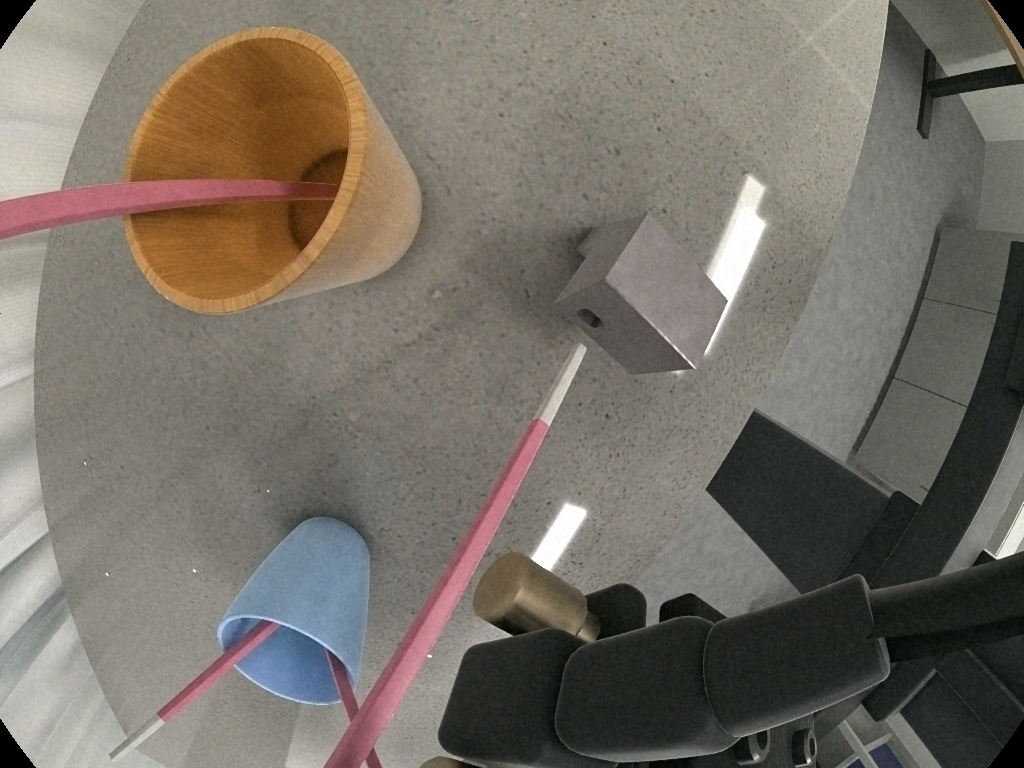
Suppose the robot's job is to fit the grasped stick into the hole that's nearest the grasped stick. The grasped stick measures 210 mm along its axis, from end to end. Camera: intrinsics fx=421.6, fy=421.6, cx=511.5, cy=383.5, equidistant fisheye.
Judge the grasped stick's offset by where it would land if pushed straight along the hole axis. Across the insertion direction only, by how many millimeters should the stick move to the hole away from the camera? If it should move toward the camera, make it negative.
-3.5 mm
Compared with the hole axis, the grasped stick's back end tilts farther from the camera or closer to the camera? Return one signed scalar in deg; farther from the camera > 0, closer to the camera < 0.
-16
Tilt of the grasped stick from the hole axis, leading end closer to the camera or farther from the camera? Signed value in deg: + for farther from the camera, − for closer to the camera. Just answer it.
16
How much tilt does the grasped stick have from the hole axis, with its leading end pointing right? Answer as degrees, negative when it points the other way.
-4
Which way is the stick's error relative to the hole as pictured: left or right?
Right
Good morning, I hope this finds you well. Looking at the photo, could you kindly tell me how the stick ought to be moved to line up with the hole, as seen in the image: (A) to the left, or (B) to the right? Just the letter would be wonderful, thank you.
A
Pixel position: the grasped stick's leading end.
(581, 345)
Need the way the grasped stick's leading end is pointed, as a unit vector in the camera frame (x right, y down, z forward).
[0.45, -0.75, 0.48]
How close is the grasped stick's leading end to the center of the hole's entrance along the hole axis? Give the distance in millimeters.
11.0 mm
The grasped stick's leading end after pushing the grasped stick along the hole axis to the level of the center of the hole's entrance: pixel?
(594, 325)
